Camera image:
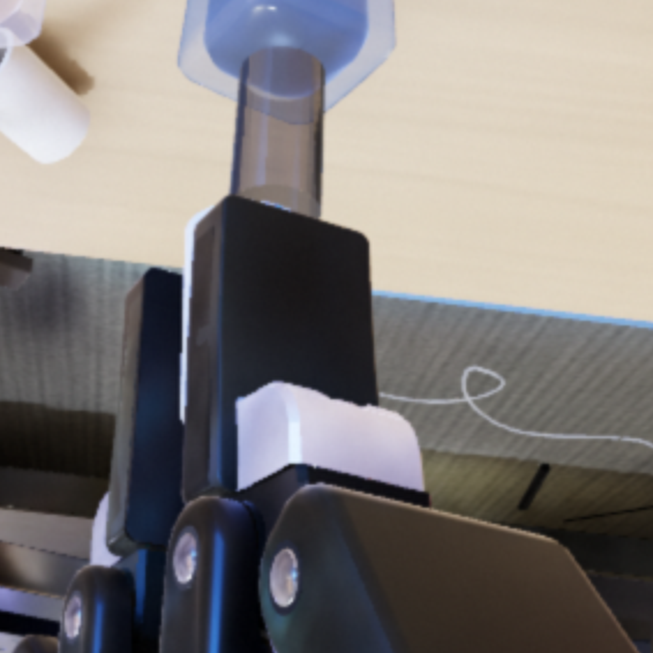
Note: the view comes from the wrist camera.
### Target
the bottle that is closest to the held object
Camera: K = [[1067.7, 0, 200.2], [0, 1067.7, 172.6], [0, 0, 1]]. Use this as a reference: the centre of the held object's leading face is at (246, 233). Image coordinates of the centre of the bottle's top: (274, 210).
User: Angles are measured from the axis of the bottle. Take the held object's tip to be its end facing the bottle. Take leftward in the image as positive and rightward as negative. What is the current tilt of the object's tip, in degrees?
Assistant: 3°
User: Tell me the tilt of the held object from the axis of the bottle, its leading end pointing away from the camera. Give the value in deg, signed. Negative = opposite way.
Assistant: 0
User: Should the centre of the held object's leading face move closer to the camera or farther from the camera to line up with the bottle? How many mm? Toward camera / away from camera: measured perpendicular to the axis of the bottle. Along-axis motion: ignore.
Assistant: 0.4 mm closer
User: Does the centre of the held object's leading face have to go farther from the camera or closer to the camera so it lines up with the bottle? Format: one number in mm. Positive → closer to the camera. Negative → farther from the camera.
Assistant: +0.4
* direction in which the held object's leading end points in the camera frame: [0.03, -0.82, 0.57]
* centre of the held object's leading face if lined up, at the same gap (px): (273, 233)
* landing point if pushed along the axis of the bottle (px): (248, 210)
